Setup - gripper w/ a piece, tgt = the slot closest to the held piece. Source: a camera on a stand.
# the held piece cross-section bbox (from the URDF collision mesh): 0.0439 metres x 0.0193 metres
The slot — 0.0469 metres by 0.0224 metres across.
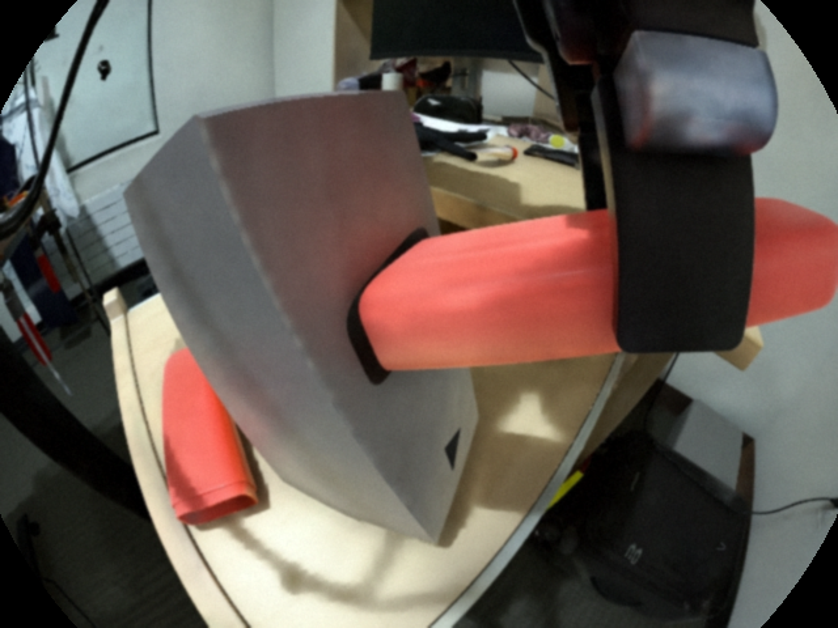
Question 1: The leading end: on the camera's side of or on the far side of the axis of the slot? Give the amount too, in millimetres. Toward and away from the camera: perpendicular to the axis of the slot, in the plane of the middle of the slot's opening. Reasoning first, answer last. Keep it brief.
Leading end at (411, 293), slot at (404, 294)
Gap along the axis ≈ 2.0 mm
Pushed straight in, it lands at (403, 293)
Its miss has a component of 0.2 px towards the camera
Scale that way ≈ 1.87 px/mm
Offset = 0.2 / 1.87 = 0.1 mm
So: 0.1 mm to the camera's side
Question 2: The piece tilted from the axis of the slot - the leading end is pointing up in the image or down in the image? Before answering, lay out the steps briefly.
Leading end at (411, 293)
50 mm back along its center line: (627, 263)
If it were straight, that would be at (628, 292)
The difference has a component of 29.5 px up in the image
At about 4.83 px/mm, that's 29.5 / 4.83 = 6.1 mm
Its back end leans asin(6.1 / 50) = 7° that way, so its leading end points down in the image
So: Down
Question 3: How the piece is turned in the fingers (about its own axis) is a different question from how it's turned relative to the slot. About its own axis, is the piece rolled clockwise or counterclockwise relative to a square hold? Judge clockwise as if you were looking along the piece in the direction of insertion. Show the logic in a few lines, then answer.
Across its leading end, its midline runs from (398, 256) to (422, 327)
Square in the fingers, that would run from (400, 255) to (421, 330)
So it's rolled about 7° counterclockwise
So: Counterclockwise
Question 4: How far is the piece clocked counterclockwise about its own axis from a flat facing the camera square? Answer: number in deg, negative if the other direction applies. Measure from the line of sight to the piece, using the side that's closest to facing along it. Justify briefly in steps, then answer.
Across its leading end, its midline runs from (398, 256) to (422, 327)
Square to the camera, that would run from (405, 254) to (417, 332)
So it's rolled about 21° counterclockwise
So: 21
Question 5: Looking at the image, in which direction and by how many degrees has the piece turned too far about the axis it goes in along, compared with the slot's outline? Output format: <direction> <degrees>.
clockwise 8
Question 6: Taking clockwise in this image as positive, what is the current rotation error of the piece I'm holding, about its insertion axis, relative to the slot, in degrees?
+8°
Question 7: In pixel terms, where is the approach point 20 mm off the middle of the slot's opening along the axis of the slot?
(484, 293)
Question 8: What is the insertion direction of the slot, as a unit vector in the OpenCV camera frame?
[-0.91, -0.01, 0.42]
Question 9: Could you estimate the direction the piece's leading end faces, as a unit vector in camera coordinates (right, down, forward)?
[-0.89, 0.11, 0.44]
